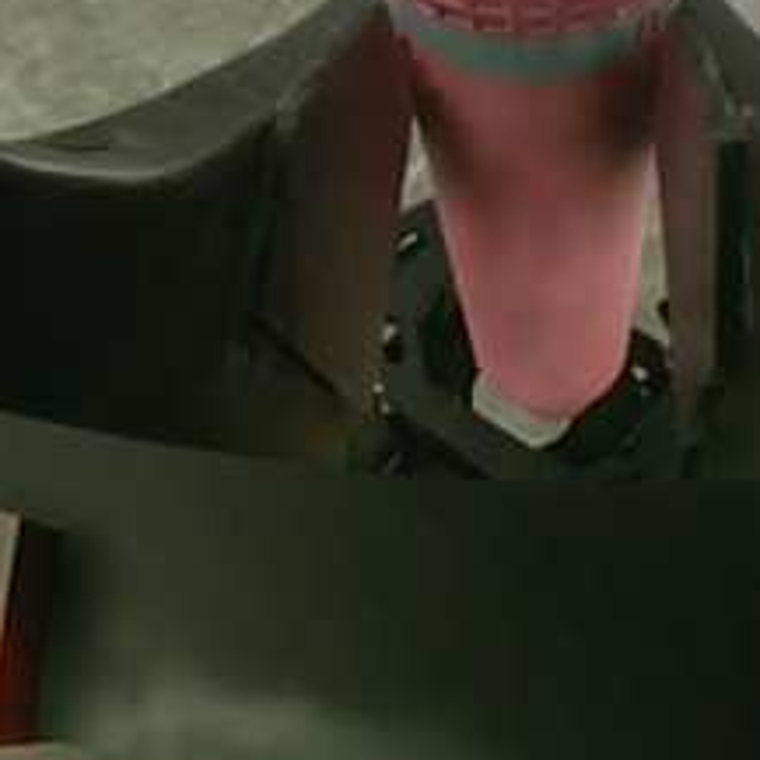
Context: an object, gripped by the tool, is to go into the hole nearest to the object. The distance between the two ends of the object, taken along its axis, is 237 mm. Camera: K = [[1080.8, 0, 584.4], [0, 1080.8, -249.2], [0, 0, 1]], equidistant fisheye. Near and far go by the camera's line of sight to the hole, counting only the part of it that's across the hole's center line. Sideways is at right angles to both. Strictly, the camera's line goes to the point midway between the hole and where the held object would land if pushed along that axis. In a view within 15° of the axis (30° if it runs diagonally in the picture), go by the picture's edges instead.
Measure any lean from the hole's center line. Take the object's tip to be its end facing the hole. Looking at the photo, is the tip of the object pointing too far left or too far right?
It's pointing too far right.
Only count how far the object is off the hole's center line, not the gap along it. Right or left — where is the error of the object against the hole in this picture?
Right
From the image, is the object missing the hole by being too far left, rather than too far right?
No
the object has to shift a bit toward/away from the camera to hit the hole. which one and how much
away, 4.8 mm
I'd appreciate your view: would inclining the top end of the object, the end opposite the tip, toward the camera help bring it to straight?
No
